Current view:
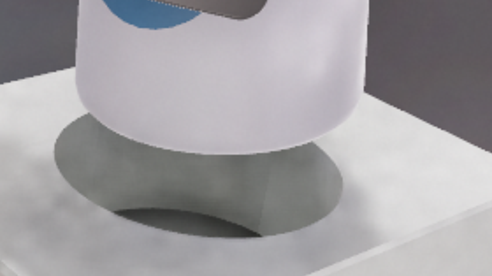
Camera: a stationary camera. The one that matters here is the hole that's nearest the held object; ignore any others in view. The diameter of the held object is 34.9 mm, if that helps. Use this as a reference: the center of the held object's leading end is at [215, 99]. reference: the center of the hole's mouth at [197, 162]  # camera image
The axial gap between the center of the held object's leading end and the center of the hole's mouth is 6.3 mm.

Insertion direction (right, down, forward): [-0.06, 0.85, 0.53]
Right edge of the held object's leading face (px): [356, 107]
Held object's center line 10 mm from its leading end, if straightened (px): [228, 23]
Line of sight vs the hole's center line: 63.1°
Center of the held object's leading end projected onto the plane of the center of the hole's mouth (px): [207, 144]

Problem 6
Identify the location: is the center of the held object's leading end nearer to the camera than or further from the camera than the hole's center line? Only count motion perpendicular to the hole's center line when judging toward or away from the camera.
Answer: Further

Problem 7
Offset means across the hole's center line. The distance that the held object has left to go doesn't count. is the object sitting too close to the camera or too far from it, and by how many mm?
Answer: too far from the camera, 5 mm
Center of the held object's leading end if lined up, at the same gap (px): [204, 116]

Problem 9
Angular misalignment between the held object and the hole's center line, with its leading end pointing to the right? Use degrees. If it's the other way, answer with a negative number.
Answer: 5.9

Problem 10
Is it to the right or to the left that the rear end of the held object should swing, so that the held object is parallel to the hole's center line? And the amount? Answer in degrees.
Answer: Right, 5.9°
